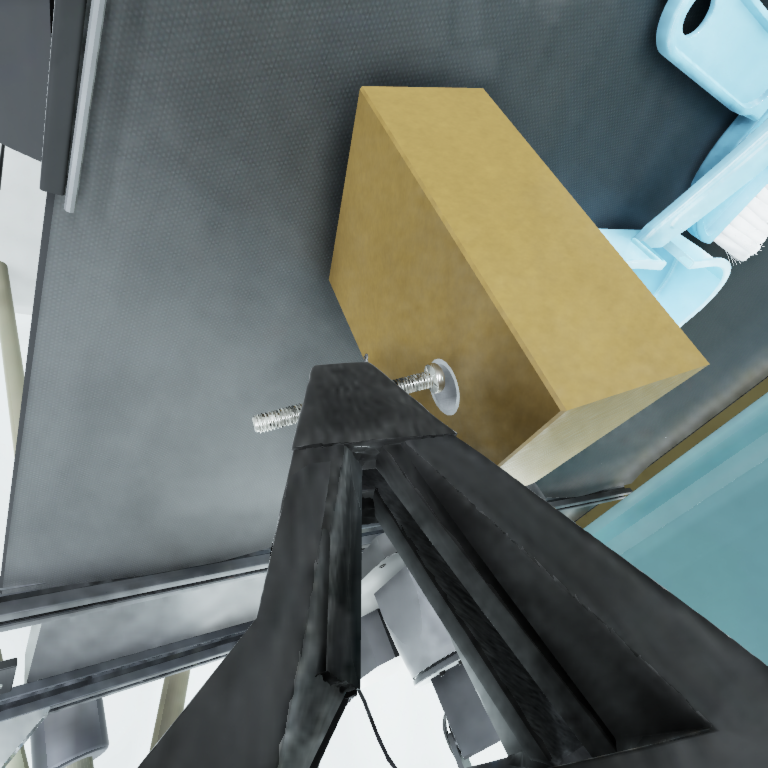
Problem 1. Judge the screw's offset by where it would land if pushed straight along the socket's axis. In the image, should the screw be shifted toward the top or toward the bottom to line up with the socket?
Toward the bottom

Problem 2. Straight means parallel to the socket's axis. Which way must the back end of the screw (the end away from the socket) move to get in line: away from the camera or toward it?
Toward it

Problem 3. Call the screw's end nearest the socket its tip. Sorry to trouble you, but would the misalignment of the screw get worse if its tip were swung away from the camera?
No

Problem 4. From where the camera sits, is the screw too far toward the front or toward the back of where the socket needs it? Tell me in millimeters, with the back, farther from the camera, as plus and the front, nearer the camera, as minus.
-5.2 mm
